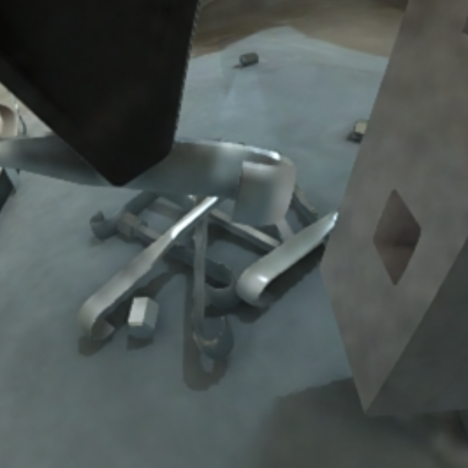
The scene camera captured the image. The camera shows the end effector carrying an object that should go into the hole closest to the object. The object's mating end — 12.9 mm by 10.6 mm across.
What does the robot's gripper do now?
Tilt the object's rear end 3 deg down in the image, pivoting on its leading end. Twist it 9 deg clockwise, as seen from its rear end. Move the object 6 mm down in the image and 4 mm closer to the camera. Then slide it straight in.

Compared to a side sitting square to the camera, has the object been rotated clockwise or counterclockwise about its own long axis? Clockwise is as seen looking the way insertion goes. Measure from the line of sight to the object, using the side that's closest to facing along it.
clockwise
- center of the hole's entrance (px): (394, 235)
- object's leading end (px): (290, 191)
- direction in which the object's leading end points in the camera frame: [0.94, 0.09, 0.32]
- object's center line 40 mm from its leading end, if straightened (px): (57, 175)
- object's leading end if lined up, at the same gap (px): (292, 224)
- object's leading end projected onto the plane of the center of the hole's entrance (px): (389, 204)
